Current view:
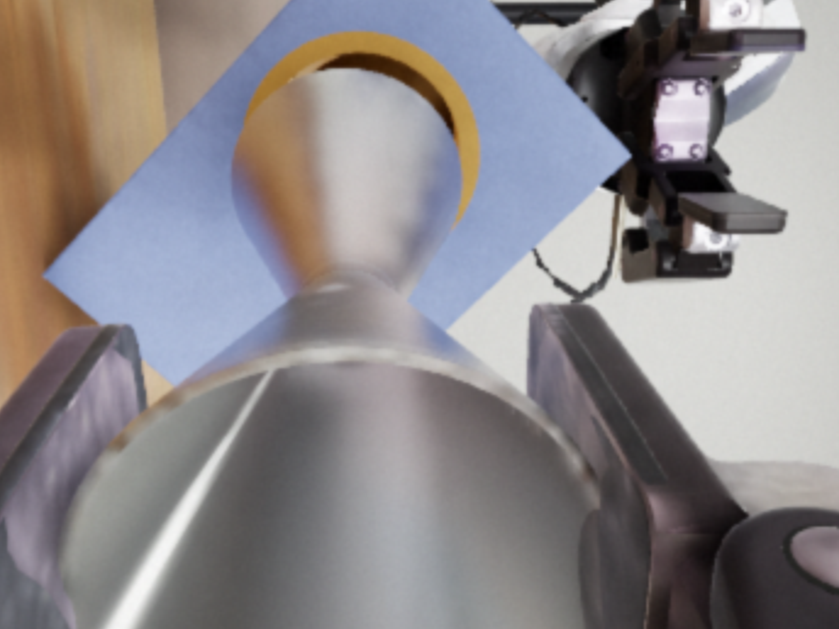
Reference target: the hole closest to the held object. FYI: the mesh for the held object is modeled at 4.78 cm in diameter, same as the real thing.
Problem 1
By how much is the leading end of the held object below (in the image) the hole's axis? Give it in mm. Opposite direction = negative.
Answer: 2.0

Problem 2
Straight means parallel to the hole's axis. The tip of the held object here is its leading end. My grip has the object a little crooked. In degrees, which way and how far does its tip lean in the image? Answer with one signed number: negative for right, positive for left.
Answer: 5°

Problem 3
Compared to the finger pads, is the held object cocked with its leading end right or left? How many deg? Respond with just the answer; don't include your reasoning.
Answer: 0°

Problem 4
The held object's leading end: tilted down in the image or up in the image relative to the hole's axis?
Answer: up
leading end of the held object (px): [348, 185]
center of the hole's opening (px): [361, 155]
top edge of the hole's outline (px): [358, 52]
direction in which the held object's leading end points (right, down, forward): [-0.10, -0.38, 0.92]
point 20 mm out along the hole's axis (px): [354, 167]
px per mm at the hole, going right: 4.1

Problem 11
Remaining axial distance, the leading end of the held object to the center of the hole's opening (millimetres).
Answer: Hard to tell from nearly end-on: about 15 to 36 mm. A look from the side would settle it.
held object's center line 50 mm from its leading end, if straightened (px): [318, 241]
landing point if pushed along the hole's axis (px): [359, 164]
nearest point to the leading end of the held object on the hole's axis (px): [349, 176]
